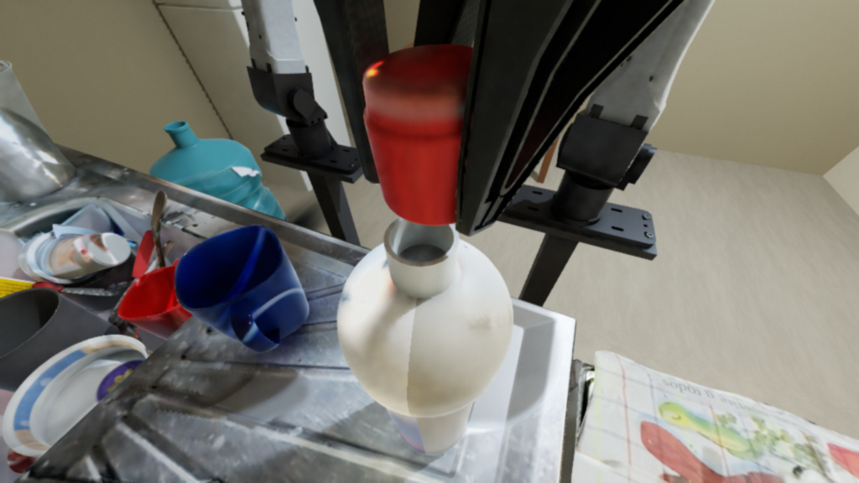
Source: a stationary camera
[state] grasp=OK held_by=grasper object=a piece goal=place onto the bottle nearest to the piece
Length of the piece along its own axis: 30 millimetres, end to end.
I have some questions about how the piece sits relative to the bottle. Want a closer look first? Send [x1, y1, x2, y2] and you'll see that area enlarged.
[290, 0, 620, 330]
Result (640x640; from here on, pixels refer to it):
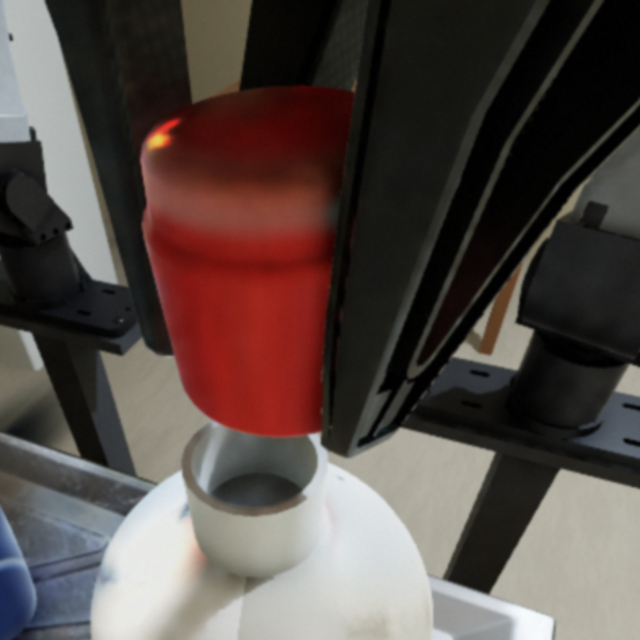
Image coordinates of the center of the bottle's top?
(254, 458)
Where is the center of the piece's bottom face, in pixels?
(285, 367)
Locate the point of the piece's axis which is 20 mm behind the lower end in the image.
(277, 222)
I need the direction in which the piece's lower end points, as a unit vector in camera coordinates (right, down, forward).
[0.07, 0.63, 0.77]
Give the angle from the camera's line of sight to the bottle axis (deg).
44
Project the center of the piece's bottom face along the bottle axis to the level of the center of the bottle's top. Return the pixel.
(285, 445)
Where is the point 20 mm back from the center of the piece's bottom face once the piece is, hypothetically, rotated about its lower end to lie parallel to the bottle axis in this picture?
(286, 217)
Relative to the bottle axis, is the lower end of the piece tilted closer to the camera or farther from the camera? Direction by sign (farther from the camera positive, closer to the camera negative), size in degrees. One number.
3
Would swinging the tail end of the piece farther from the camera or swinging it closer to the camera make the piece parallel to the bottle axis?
Farther
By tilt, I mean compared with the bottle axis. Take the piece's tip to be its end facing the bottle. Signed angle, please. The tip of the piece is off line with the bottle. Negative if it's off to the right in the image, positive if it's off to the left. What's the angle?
-3°
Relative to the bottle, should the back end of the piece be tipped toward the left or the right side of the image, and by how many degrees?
Toward the right side, 3 degrees
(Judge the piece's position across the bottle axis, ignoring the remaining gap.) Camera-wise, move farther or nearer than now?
Nearer
